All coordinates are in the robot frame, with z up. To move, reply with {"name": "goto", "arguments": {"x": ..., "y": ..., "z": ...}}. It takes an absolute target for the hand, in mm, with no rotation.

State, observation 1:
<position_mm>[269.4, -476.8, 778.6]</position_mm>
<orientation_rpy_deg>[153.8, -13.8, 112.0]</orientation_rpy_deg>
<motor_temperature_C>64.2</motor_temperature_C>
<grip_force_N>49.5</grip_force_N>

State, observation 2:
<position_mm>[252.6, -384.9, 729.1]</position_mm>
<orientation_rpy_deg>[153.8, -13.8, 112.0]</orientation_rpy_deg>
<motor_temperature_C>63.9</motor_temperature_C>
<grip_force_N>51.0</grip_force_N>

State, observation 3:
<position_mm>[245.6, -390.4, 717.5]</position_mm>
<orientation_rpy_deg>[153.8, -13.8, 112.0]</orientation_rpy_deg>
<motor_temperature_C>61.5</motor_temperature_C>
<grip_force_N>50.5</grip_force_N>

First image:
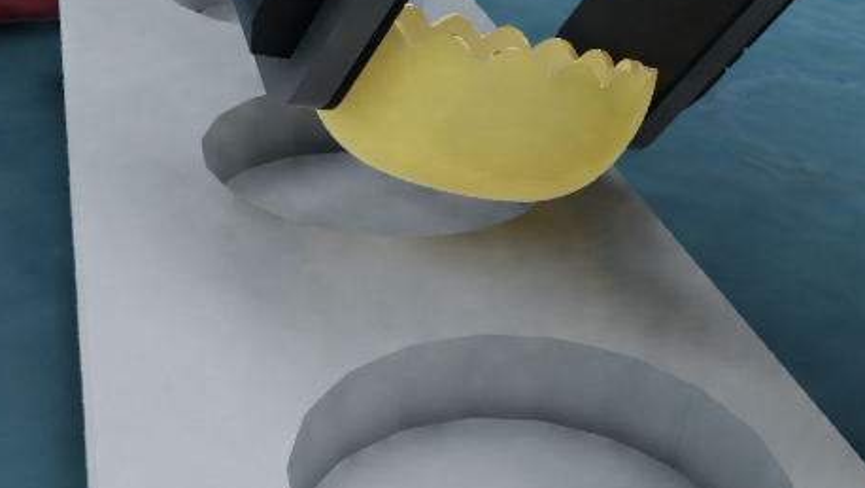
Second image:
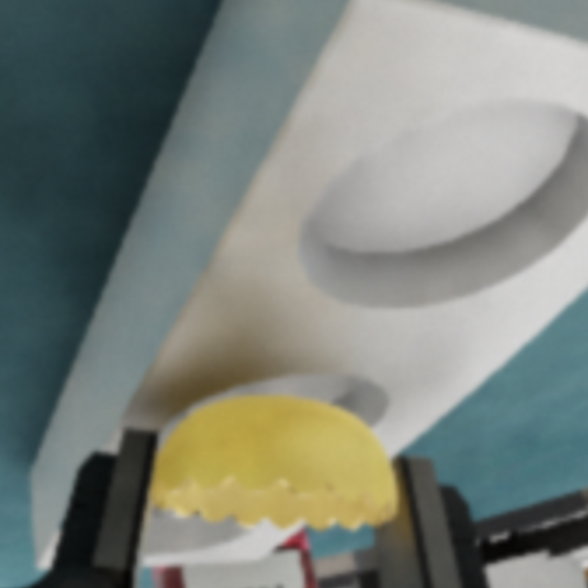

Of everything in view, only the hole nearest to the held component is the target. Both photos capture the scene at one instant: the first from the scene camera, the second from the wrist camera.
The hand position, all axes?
[245.6, -390.4, 717.5]
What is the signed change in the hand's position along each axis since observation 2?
[-7.0, -5.5, -11.6]
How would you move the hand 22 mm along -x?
{"name": "goto", "arguments": {"x": 223.6, "y": -390.4, "z": 717.5}}
